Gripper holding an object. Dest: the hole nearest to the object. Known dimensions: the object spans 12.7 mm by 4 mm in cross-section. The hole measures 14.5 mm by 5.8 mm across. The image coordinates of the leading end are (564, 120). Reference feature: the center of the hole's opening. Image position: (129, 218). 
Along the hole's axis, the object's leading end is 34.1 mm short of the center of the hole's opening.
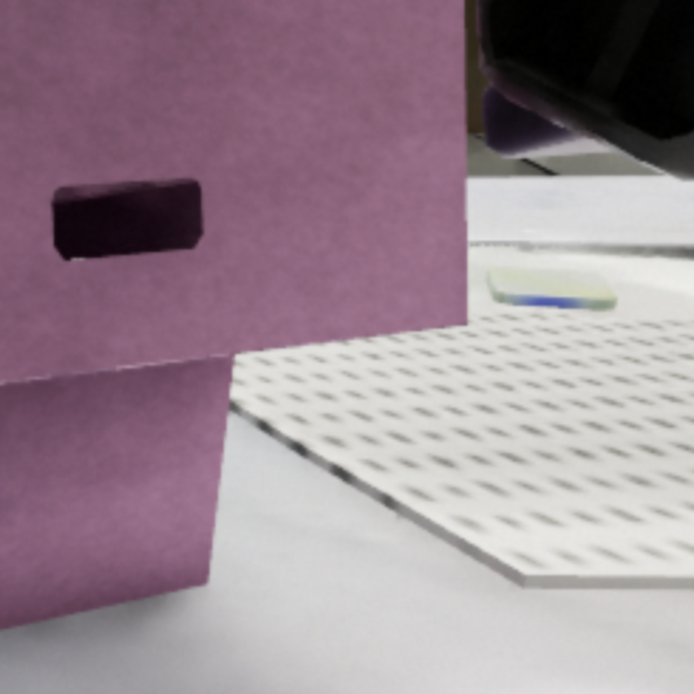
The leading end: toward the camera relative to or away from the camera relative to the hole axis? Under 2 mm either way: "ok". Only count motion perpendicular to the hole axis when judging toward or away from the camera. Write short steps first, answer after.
Leading end at (564, 120), hole at (129, 218)
Gap along the axis ≈ 34.1 mm
Pushed straight in, it lands at (135, 189)
Its miss has a component of 8.8 px away from the camera
Scale that way ≈ 10.35 px/mm
Offset = 8.8 / 10.35 = 0.9 mm
=> ok
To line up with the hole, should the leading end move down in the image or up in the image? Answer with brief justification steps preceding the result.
Leading end at (564, 120), hole at (129, 218)
Gap along the axis ≈ 34.1 mm
Pushed straight in, it lands at (135, 189)
Its miss has a component of 27.7 px up in the image
Scale that way ≈ 12.47 px/mm
Offset = 27.7 / 12.47 = 2.2 mm
=> Down
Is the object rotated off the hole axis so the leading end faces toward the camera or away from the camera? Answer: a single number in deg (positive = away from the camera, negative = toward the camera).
7
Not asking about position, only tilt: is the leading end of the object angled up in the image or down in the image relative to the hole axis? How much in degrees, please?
Down, 7 degrees
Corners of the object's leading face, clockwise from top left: (460, 90), (656, 77), (664, 150), (468, 164)
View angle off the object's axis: 48 degrees
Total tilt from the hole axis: 10 degrees
